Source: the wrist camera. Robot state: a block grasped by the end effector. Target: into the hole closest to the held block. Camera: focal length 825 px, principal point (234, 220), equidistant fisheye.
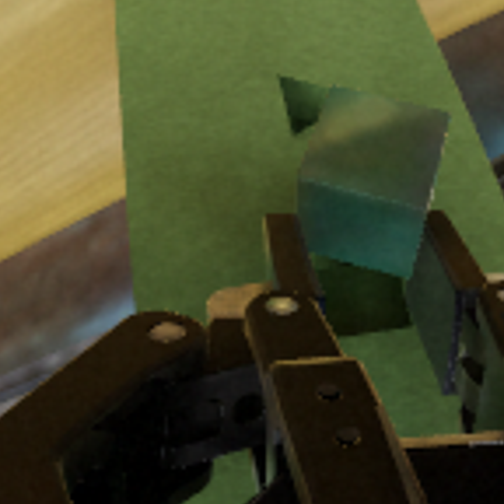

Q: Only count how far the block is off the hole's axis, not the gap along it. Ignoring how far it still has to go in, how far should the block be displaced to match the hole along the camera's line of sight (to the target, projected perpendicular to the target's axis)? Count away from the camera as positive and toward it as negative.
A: -6 mm
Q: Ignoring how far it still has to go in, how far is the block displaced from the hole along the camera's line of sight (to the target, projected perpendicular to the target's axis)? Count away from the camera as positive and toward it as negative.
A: +6 mm
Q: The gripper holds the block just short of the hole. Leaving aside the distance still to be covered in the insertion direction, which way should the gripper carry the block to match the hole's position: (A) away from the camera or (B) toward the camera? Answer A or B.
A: B
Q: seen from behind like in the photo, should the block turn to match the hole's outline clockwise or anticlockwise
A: anticlockwise
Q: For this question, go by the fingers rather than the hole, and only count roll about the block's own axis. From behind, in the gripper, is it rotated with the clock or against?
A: with
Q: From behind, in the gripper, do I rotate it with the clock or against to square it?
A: against
